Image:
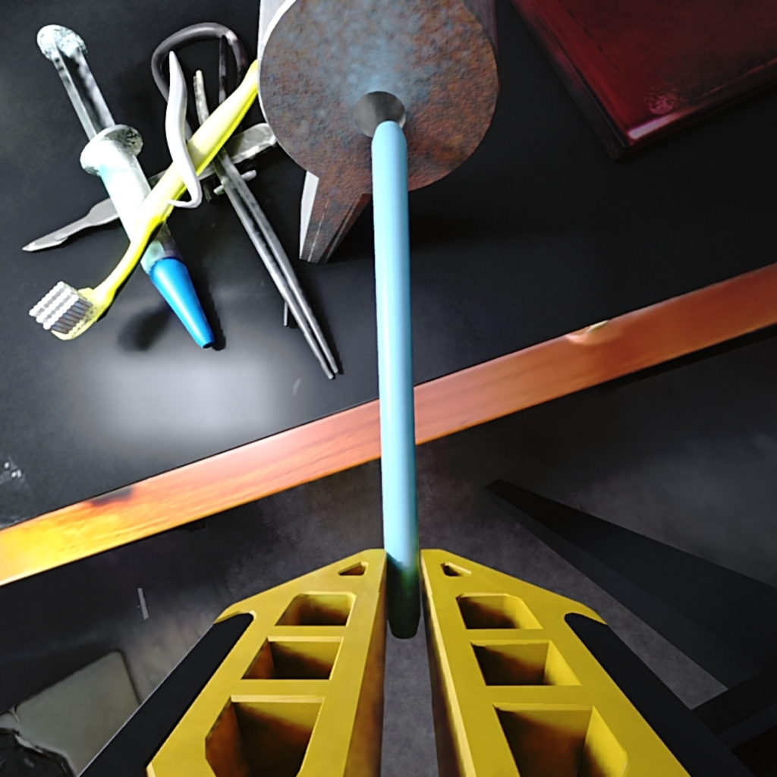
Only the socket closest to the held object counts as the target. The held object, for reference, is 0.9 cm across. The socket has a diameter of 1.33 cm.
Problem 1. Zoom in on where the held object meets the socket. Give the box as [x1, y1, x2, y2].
[260, 40, 470, 250]
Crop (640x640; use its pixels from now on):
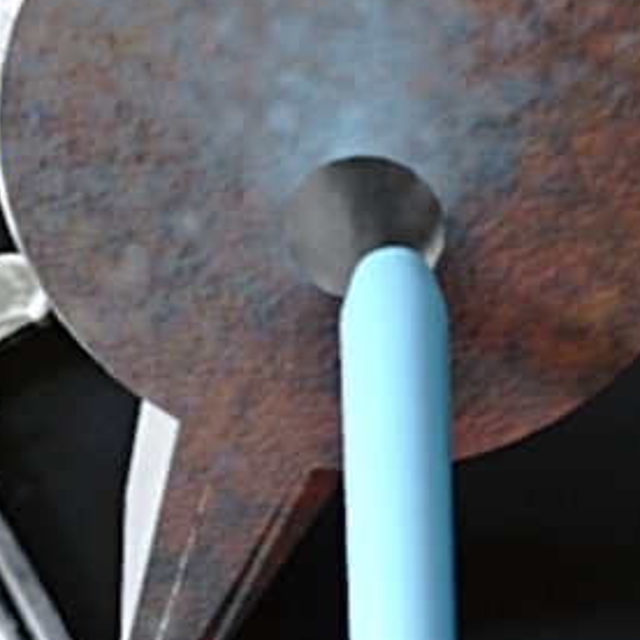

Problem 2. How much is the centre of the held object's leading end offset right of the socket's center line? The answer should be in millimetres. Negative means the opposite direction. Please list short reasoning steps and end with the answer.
Leading end at (393, 281), socket at (364, 232)
Gap along the axis ≈ 1.6 mm
Pushed straight in, it lands at (393, 264)
Its miss has a component of 28.4 px right
Scale that way ≈ 11.76 px/mm
Offset = 28.4 / 11.76 = 2.4 mm
Answer: +2.4

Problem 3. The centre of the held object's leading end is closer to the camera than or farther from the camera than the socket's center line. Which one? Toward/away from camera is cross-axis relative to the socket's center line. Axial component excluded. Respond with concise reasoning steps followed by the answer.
Leading end at (393, 281), socket at (364, 232)
Gap along the axis ≈ 1.6 mm
Pushed straight in, it lands at (393, 264)
Its miss has a component of 32.6 px farther from the camera
Scale that way ≈ 10.4 px/mm
Offset = 32.6 / 10.4 = 3.1 mm
Answer: Farther

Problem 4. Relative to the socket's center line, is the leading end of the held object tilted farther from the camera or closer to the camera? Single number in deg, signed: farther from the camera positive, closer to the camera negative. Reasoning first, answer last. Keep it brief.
Leading end at (393, 281)
30 mm back along its center line: (403, 613)
If it were straight, that would be at (397, 600)
The difference has a component of 13.6 px farther from the camera
At about 6.89 px/mm, that's 13.6 / 6.89 = 2.0 mm
Its rear end leans asin(2.0 / 30) = 4° that way, so its leading end points closer to the camera
Answer: -4

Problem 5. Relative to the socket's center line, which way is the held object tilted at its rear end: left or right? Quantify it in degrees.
Right, 1°

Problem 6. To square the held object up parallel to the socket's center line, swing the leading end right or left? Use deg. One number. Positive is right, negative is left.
+1
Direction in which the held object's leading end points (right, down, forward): [-0.03, -0.99, 0.10]
